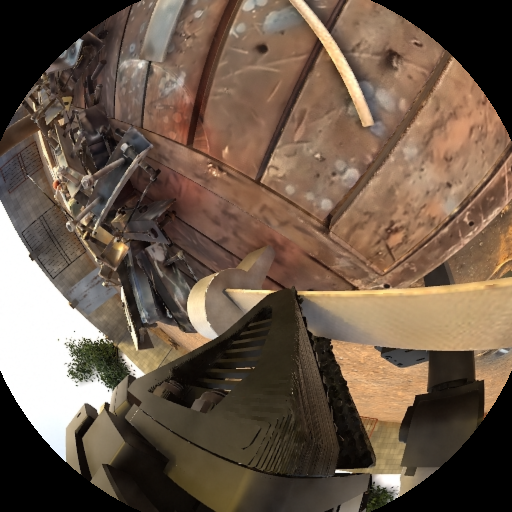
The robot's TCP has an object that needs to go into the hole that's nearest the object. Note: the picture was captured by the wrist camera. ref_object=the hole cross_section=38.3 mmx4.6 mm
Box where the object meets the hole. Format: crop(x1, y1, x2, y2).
crop(190, 190, 410, 410)
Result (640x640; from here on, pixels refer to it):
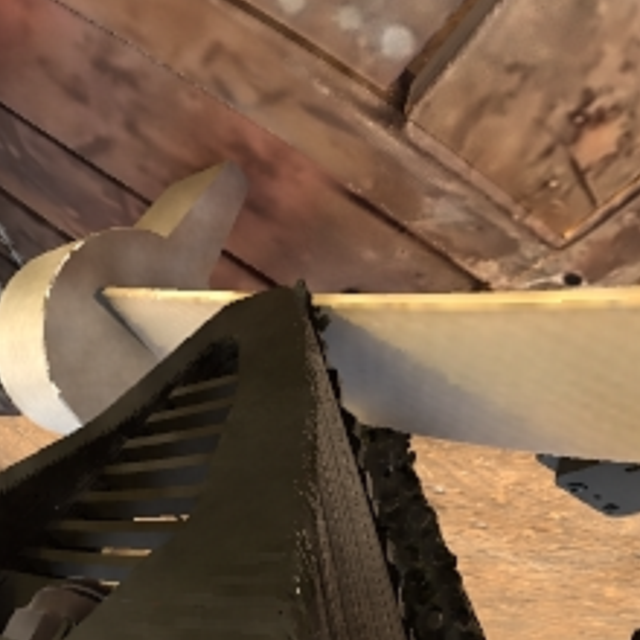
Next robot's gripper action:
Tilt the object's tail end 9° up in the image and 7° farther from the camera, pivoting on its leading end. Turn it 5° counterclockwise, as seen from its tail end. Then slide it straight in.
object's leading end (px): (143, 336)
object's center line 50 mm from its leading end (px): (263, 356)
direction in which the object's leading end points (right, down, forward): [-0.57, 0.12, 0.81]
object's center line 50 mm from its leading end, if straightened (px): (280, 318)
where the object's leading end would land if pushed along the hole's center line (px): (141, 336)
